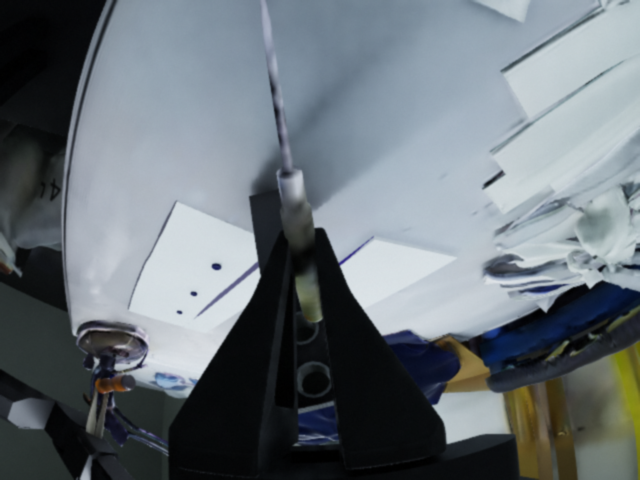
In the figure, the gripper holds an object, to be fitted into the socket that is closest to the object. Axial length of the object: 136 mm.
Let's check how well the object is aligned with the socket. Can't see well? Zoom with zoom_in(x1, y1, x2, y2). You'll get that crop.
zoom_in(250, 230, 370, 350)
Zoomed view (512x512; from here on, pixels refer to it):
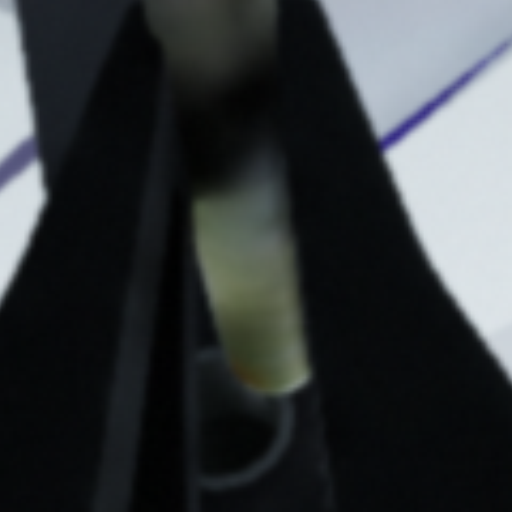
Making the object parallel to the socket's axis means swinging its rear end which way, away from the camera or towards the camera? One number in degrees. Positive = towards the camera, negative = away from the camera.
6
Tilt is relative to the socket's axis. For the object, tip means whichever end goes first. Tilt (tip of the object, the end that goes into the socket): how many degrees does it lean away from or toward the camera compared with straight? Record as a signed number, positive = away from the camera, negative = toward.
-6°
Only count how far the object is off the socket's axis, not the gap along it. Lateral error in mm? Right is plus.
9 mm
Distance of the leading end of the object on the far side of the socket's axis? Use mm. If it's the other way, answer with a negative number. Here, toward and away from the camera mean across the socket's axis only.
4
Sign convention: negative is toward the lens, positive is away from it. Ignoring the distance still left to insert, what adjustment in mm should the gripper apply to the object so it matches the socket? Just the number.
-4
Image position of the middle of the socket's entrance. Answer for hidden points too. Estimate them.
(215,417)
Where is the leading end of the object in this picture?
(276,365)
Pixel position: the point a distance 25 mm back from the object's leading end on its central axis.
(255,255)
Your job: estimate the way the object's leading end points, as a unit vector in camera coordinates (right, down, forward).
[0.07, 0.66, 0.74]
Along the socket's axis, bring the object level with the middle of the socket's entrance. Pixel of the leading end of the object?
(276,369)
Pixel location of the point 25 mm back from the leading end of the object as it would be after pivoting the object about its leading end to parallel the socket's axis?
(259,278)
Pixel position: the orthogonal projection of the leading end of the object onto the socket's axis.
(214,413)
